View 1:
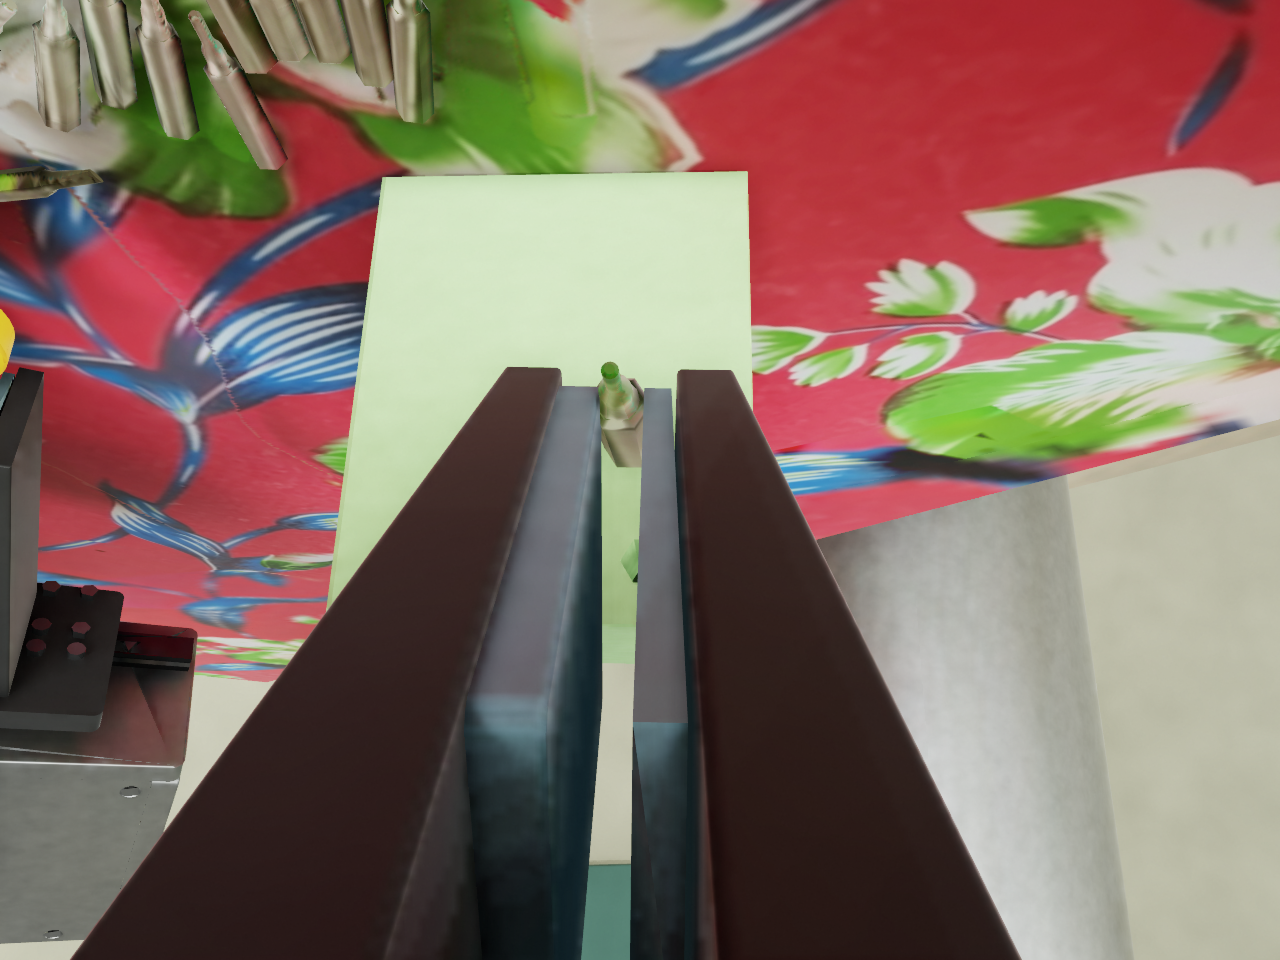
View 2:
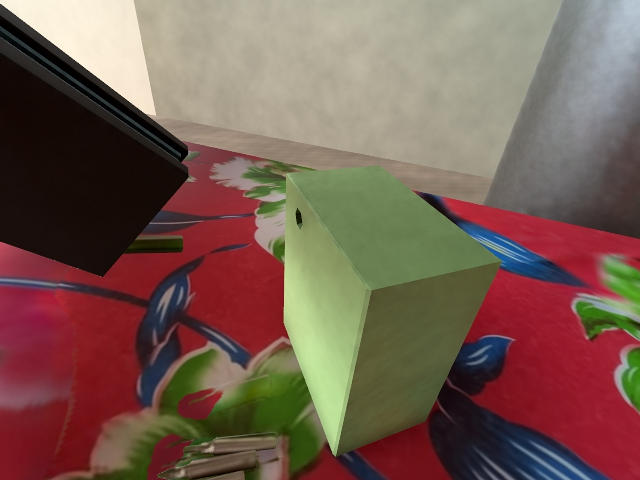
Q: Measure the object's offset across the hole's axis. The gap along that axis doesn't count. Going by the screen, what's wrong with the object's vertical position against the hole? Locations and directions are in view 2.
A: It's low
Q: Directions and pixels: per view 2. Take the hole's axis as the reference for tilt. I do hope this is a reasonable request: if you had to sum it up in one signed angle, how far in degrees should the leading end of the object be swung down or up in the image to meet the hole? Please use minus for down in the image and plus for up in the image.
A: +8°
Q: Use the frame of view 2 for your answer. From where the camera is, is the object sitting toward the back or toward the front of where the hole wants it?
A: back
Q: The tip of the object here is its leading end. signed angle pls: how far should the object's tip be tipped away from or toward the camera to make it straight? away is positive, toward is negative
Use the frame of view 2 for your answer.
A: -5°
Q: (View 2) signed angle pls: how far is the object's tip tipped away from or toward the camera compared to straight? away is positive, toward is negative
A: +5°
